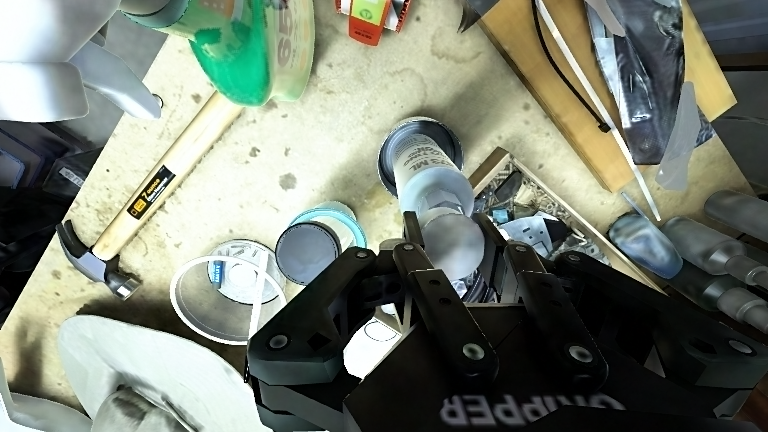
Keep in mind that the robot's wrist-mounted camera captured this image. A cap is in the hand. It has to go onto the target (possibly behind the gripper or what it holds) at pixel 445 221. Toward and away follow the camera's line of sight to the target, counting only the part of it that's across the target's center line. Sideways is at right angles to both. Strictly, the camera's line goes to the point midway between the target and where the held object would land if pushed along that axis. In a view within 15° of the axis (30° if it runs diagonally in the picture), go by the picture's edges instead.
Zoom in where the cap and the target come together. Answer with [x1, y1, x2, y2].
[380, 190, 490, 300]
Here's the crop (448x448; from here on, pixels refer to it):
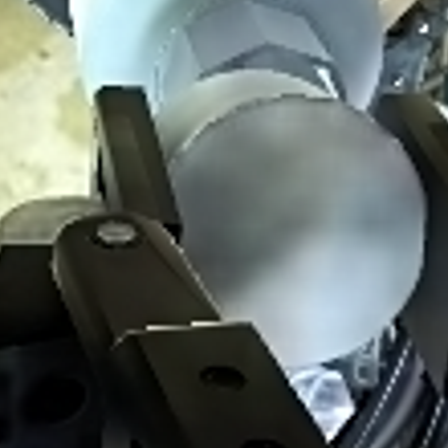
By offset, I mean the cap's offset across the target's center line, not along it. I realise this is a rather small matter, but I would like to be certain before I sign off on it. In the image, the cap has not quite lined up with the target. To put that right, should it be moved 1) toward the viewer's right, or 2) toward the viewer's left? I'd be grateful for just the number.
1
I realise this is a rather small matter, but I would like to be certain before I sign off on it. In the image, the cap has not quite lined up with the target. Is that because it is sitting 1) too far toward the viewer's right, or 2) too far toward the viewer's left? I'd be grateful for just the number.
2
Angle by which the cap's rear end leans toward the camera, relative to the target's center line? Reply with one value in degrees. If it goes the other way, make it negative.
14
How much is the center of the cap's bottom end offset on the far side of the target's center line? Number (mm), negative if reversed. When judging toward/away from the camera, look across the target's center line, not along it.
-3
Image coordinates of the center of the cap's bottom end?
(247, 189)
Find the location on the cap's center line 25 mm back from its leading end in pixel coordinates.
(290, 234)
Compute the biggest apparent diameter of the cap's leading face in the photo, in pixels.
243 px
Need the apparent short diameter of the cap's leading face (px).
234 px
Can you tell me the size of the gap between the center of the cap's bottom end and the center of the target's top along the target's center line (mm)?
21 mm
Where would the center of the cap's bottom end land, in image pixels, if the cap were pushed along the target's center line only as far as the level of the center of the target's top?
(221, 123)
